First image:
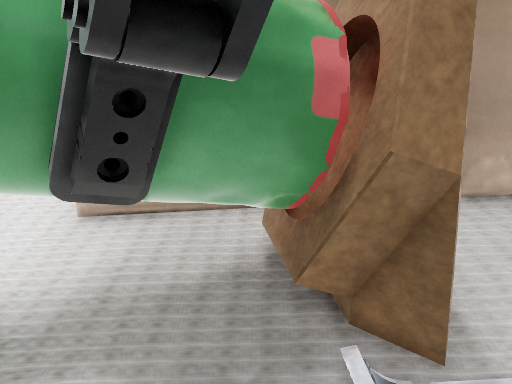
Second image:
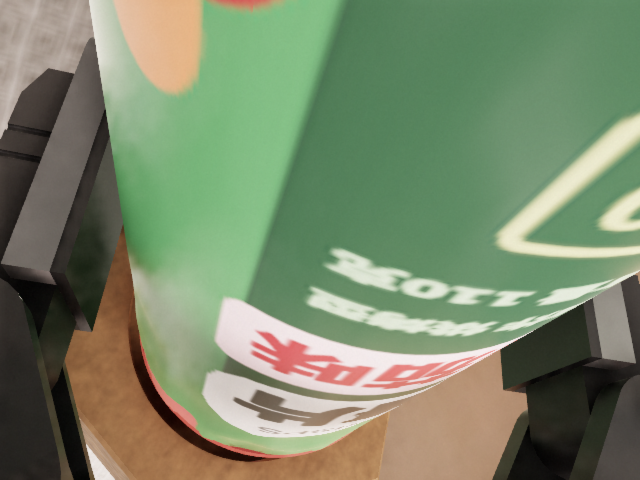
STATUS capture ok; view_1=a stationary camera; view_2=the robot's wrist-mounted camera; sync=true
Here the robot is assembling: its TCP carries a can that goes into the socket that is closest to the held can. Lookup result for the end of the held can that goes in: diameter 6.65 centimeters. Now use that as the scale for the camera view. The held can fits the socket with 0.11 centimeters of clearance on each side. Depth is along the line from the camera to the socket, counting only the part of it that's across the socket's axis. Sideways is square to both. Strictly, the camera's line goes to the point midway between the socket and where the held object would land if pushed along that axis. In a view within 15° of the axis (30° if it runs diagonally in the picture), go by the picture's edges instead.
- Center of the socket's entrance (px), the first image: (323,118)
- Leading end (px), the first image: (293,106)
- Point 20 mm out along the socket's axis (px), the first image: (267,99)
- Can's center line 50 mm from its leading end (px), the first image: (138,83)
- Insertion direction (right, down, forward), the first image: [0.93, 0.28, 0.24]
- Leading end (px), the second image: (275,319)
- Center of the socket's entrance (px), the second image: (258,326)
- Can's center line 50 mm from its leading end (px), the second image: (322,226)
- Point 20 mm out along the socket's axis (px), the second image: (291,309)
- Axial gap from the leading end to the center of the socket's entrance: 11 mm
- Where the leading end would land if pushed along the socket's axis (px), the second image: (257,329)
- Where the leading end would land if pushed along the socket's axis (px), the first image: (324,116)

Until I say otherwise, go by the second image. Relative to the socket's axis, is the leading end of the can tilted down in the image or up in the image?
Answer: Down

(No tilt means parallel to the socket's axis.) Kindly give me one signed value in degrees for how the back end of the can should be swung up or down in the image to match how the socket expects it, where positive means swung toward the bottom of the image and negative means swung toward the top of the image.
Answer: +13°

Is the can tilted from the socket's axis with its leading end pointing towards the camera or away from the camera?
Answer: Away

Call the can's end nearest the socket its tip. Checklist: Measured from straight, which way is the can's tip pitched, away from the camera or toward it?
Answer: The tip is pitched 11° away from the camera.

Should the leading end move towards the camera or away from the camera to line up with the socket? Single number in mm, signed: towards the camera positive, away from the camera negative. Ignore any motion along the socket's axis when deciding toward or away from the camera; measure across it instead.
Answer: 0

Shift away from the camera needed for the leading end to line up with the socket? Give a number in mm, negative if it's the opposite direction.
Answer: 0

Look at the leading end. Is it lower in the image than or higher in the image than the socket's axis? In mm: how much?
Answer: Lower, 1 mm
